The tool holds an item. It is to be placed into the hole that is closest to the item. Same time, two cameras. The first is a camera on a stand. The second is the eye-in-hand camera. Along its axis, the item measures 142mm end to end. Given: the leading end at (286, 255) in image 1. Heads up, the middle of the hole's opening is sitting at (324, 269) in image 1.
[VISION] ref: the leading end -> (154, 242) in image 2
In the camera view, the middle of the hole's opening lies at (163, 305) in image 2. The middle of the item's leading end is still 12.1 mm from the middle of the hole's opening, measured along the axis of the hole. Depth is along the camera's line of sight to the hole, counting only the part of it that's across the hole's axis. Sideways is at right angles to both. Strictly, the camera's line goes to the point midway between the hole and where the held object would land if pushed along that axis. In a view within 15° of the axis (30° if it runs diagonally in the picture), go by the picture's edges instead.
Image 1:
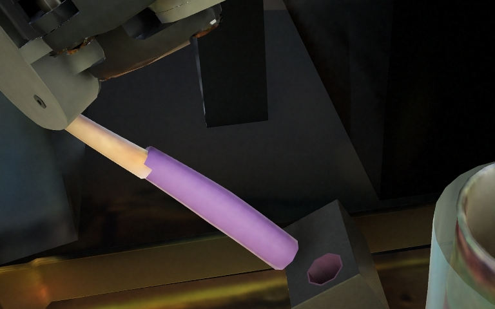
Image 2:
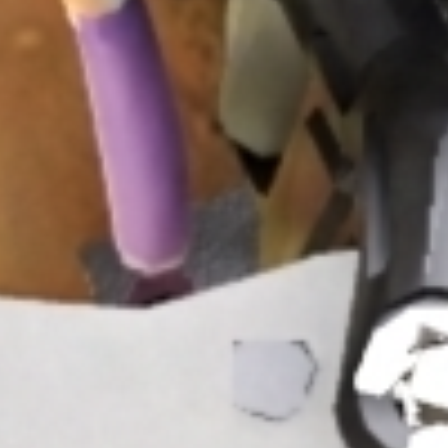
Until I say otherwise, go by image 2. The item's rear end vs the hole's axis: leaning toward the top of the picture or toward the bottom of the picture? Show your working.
Leading end at (154, 242)
50 mm back along its center line: (133, 60)
If it were straight, that would be at (141, 143)
The difference has a component of 88.5 px toward the top of the picture
At about 6.7 px/mm, that's 88.5 / 6.7 = 13.2 mm
Its rear end leans asin(13.2 / 50) = 15° that way, so its leading end points toward the bottom of the picture
=> Up
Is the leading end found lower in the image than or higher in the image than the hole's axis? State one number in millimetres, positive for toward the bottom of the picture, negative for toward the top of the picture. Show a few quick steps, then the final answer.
Leading end at (154, 242), hole at (163, 305)
Gap along the axis ≈ 12.1 mm
Pushed straight in, it lands at (156, 259)
Its miss has a component of 46.2 px toward the top of the picture
Scale that way ≈ 5.35 px/mm
Offset = 46.2 / 5.35 = 8.6 mm
=> -8.6
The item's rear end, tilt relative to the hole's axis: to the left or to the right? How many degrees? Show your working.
Leading end at (154, 242)
50 mm back along its center line: (133, 60)
If it were straight, that would be at (141, 143)
The difference has a component of 6.1 px to the left
At about 7.4 px/mm, that's 6.1 / 7.4 = 0.8 mm
Its rear end leans asin(0.8 / 50) = 1° that way, so its leading end points to the right
=> Left, 1 degree
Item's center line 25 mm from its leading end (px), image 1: (234, 216)
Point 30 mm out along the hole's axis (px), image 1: (280, 214)
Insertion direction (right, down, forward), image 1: [0.55, 0.70, 0.46]
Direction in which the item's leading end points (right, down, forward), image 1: [0.74, 0.58, 0.32]
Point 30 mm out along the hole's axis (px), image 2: (158, 264)
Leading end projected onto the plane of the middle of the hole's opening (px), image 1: (303, 275)
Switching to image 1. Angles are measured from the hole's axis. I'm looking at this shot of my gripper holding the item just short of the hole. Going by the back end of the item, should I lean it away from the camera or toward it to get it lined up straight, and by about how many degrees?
Toward the camera, 9°
